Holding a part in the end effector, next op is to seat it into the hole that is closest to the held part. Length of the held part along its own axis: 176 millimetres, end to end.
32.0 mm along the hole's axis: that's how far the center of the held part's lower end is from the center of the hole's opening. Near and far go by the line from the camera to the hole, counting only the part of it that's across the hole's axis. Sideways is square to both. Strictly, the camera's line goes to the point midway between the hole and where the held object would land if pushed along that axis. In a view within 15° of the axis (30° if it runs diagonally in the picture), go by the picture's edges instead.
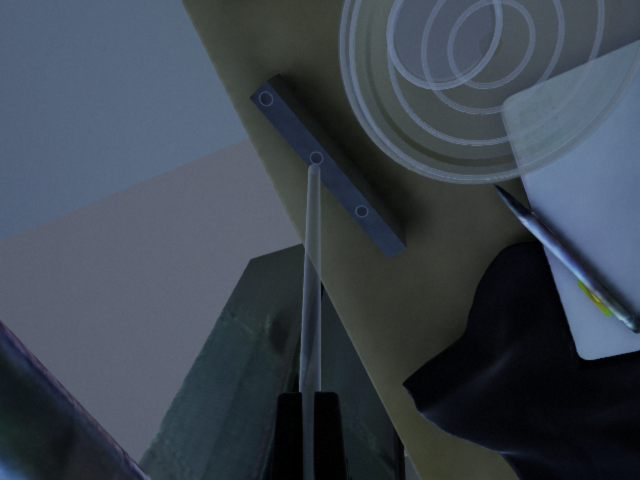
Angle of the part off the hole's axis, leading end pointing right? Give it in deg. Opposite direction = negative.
-11
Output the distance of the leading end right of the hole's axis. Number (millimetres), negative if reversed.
1.3
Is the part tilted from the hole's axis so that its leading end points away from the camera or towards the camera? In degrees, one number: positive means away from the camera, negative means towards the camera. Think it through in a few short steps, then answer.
Leading end at (314, 169)
50 mm back along its center line: (313, 227)
If it were straight, that would be at (297, 209)
The difference has a component of 11.0 px away from the camera
At about 2.16 px/mm, that's 11.0 / 2.16 = 5.1 mm
Its tail end leans asin(5.1 / 50) = 6° that way, so its leading end points towards the camera
Final answer: -6
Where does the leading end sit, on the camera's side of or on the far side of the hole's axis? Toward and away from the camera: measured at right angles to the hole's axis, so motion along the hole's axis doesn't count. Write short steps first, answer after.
Leading end at (314, 169), hole at (316, 158)
Gap along the axis ≈ 32.0 mm
Pushed straight in, it lands at (322, 150)
Its miss has a component of 9.0 px towards the camera
Scale that way ≈ 1.66 px/mm
Offset = 9.0 / 1.66 = 5.4 mm
Final answer: Camera's side
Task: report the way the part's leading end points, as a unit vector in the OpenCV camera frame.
[0.00, -0.62, 0.78]
